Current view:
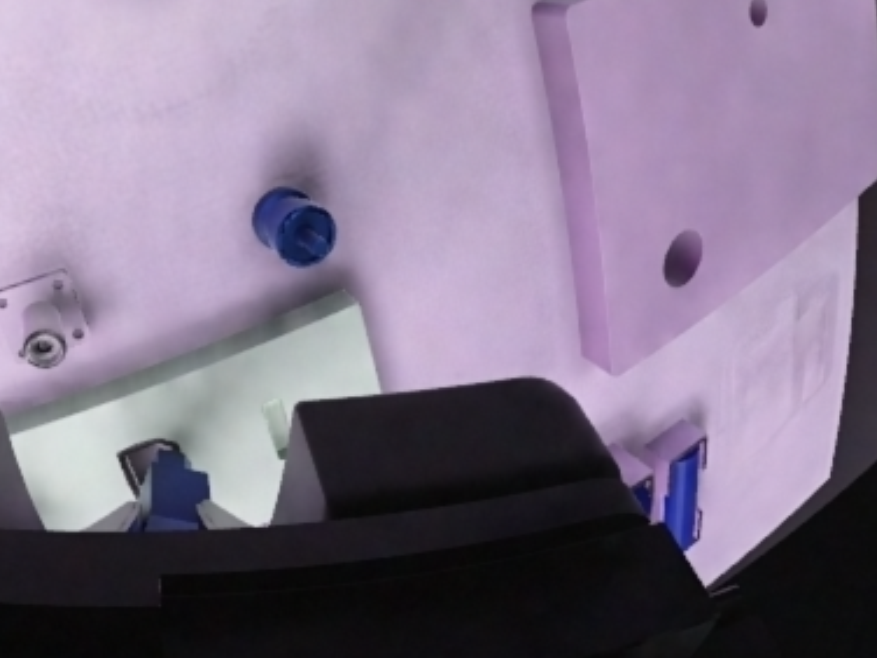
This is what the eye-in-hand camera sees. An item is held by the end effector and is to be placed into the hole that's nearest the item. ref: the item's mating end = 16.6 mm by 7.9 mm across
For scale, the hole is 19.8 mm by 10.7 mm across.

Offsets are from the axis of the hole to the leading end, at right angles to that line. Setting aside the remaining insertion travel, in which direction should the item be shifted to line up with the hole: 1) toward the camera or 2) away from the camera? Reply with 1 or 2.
2

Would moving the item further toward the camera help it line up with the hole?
No

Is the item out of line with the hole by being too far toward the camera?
Yes

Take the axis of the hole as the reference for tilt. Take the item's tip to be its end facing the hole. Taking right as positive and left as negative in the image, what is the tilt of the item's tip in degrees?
11°

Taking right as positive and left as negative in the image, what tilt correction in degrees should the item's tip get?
-11°

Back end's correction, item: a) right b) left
a

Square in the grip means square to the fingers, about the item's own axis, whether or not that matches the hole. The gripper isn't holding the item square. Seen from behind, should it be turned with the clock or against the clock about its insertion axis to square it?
It should be turned against the clock.

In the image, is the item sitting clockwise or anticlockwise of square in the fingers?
clockwise

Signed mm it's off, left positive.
-1.1 mm

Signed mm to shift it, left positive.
1.1 mm

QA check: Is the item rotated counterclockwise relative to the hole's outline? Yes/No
No

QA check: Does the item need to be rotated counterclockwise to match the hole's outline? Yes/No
Yes

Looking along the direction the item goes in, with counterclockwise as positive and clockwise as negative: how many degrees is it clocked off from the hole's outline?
-33°
